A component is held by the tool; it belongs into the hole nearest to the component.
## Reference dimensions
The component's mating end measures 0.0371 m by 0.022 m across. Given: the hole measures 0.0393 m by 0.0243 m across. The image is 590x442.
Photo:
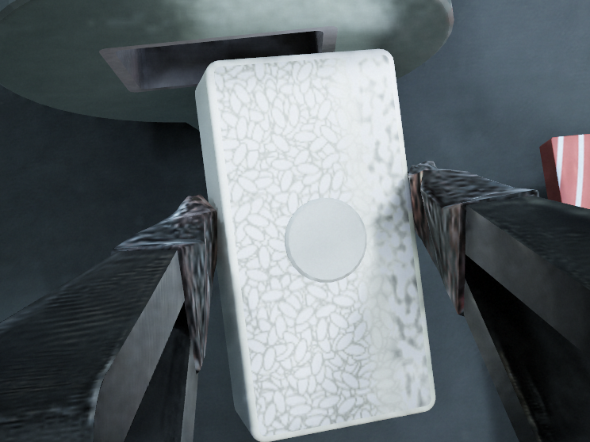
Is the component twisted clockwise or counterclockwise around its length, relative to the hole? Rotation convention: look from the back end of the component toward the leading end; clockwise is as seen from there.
Clockwise

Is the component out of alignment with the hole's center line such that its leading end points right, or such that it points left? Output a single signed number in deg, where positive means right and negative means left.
-1

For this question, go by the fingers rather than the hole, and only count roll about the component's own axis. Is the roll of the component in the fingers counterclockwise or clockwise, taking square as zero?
Clockwise

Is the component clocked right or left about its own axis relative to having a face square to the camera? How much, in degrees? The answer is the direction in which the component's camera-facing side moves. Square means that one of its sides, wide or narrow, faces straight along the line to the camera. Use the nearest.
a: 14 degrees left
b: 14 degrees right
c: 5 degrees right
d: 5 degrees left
b

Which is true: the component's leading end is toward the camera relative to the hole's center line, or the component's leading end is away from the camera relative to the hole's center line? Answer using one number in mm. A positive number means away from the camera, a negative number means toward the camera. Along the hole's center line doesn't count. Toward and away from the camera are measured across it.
-1

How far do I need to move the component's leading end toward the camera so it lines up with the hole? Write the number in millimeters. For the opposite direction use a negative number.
-1

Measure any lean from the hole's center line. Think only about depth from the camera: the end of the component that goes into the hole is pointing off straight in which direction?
Toward the camera

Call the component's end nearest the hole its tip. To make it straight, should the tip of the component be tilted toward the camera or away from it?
The tip should be tilted 8° away from the camera.

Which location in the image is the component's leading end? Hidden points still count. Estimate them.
(289, 65)

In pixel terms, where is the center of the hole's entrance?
(225, 62)

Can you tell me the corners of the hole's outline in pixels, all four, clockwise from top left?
(113, 51), (323, 30), (320, 71), (141, 89)

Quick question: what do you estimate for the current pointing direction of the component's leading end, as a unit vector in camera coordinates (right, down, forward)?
[-0.13, -0.99, 0.01]

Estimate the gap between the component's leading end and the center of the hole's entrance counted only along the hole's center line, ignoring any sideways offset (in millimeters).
2 mm

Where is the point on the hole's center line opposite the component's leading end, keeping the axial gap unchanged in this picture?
(226, 72)

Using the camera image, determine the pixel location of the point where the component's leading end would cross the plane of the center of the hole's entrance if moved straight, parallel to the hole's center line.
(288, 55)
